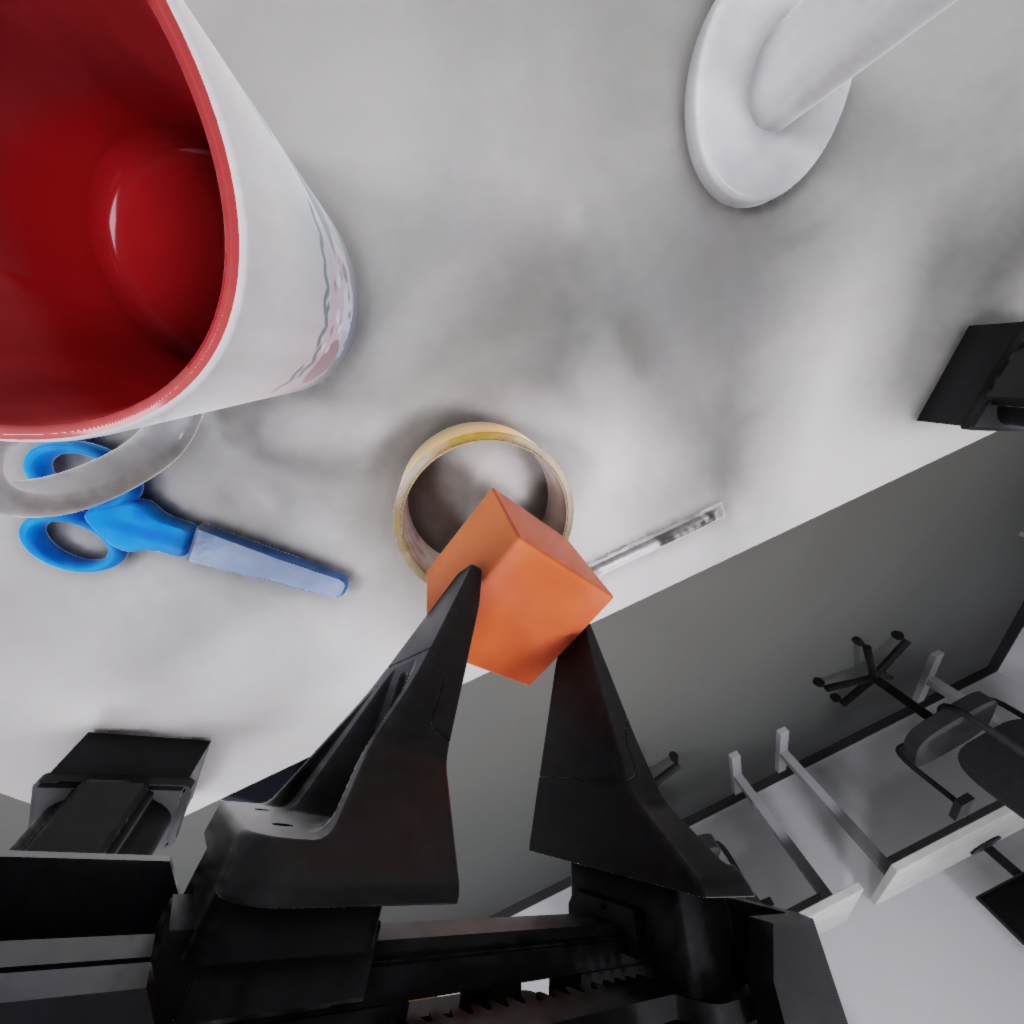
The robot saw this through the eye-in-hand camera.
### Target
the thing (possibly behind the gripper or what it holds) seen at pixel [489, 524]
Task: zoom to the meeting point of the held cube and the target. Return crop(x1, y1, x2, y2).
crop(380, 420, 670, 710)
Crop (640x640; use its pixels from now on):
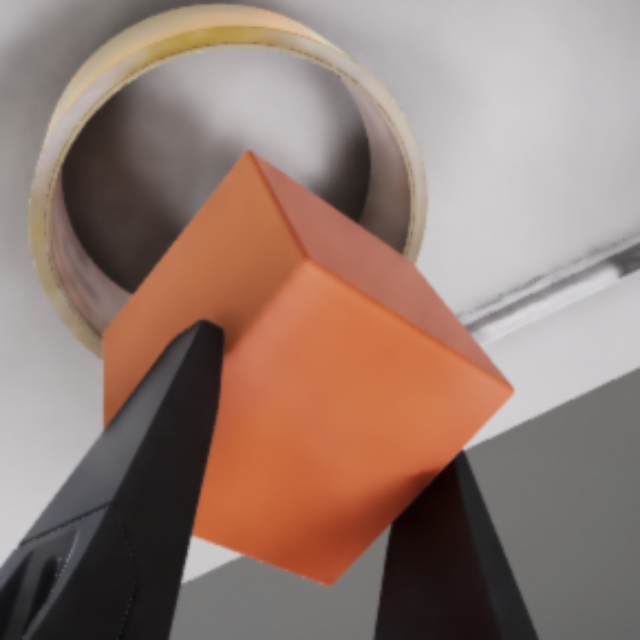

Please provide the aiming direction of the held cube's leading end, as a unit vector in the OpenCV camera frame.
[-0.24, -0.40, 0.88]

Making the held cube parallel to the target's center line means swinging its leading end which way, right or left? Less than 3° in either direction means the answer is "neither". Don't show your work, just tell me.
neither

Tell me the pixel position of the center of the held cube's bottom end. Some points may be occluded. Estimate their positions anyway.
(263, 296)

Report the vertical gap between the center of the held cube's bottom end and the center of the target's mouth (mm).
3 mm

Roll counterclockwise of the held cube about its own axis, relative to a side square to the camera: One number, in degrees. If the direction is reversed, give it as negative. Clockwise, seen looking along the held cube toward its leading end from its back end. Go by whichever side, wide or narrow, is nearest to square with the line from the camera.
34

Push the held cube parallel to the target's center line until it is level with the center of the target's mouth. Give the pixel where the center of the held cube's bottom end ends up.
(260, 289)

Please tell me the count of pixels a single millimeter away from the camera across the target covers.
4.0

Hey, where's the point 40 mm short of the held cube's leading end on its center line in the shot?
(308, 415)

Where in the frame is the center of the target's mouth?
(240, 230)

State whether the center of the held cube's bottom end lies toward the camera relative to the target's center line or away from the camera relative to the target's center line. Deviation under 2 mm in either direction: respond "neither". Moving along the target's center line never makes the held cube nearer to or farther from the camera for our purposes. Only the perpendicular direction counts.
away

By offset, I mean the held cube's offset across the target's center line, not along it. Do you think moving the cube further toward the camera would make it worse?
No

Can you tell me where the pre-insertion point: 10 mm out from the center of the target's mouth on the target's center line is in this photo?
(248, 251)
